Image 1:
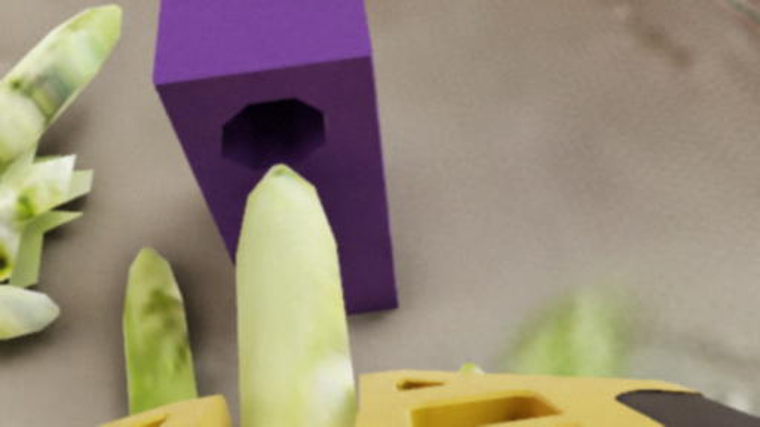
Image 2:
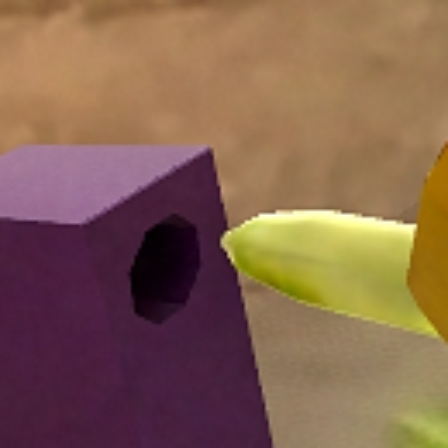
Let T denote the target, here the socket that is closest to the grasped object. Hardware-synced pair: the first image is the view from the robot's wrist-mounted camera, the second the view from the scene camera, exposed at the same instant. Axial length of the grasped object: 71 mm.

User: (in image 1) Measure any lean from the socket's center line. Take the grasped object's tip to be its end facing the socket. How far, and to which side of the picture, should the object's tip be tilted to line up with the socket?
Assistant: 1.6° to the right

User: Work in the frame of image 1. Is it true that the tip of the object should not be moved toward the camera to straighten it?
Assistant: Yes

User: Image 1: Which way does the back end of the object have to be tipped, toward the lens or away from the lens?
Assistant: Toward the lens

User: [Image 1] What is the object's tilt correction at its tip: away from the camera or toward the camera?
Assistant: The tip needs 6.5° away from the camera.

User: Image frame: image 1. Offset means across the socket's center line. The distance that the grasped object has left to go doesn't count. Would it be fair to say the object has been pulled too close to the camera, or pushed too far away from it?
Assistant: pulled

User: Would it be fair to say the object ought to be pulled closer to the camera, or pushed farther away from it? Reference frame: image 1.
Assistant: pushed

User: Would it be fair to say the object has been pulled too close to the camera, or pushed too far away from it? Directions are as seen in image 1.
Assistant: pulled
